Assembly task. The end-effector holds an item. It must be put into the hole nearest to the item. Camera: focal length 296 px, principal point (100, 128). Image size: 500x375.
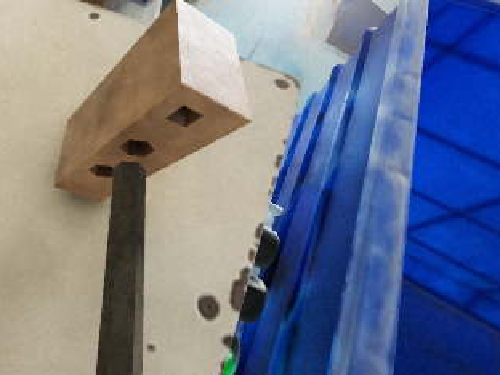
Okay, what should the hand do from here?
Shift the item 2 mm right and 8 mm to the far side. Then guide it straight in.
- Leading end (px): (129, 168)
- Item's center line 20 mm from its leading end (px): (126, 232)
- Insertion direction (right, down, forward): [0.11, -0.82, 0.57]
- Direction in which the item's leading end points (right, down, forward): [0.10, -0.81, 0.57]
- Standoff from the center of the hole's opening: 13 mm
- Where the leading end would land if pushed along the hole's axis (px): (131, 135)
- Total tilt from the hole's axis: 1°
